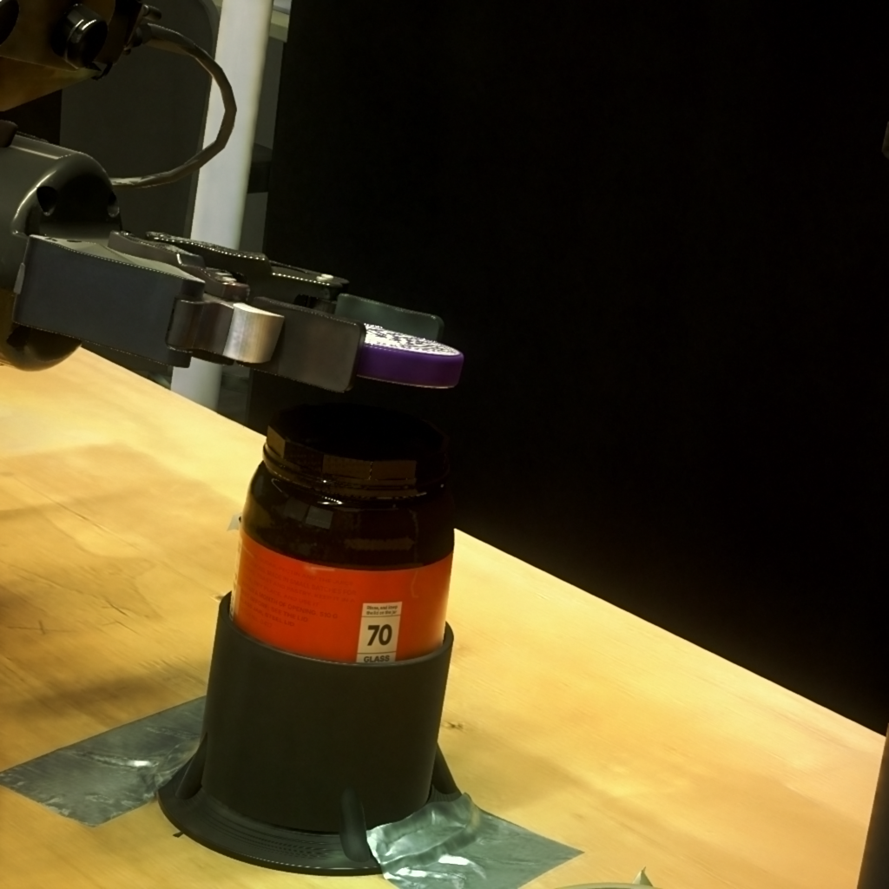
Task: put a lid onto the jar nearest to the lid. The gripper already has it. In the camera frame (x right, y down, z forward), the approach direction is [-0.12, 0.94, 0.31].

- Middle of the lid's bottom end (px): [357, 363]
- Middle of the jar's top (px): [359, 430]
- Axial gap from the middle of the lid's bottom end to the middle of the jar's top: 24.0 mm
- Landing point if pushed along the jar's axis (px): [349, 434]
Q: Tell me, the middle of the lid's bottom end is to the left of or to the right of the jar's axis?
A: Left
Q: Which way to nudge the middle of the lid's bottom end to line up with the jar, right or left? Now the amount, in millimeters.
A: Right, 3.3 mm
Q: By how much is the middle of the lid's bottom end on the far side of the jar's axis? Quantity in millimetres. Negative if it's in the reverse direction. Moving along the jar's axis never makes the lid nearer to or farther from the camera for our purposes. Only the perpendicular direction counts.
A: -4.9
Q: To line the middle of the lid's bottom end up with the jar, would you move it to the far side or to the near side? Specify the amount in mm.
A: Far side, 4.9 mm
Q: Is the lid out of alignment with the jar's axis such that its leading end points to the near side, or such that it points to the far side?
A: Near side
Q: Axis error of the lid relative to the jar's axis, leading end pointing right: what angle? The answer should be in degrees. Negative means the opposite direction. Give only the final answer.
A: -5
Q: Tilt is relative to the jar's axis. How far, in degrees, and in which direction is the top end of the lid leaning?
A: 5° to the right
